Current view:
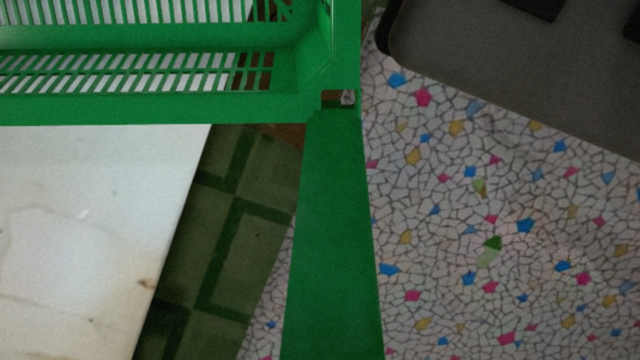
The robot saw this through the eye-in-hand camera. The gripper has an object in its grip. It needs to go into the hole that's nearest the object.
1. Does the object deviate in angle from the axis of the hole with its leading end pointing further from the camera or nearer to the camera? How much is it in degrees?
0 degrees
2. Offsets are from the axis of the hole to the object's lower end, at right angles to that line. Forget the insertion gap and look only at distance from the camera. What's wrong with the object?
Too close to the camera.
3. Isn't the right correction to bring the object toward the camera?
No
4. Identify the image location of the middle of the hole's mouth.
(339, 107)
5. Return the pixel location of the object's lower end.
(335, 128)
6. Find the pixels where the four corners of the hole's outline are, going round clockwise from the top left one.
(320, 89), (358, 89), (357, 124), (320, 125)
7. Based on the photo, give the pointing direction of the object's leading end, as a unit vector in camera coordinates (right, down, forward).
[0.02, -0.46, 0.89]
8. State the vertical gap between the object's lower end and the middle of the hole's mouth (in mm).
35.2 mm
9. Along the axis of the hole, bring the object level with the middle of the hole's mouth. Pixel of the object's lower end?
(333, 97)
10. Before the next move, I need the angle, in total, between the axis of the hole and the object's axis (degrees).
1 degree
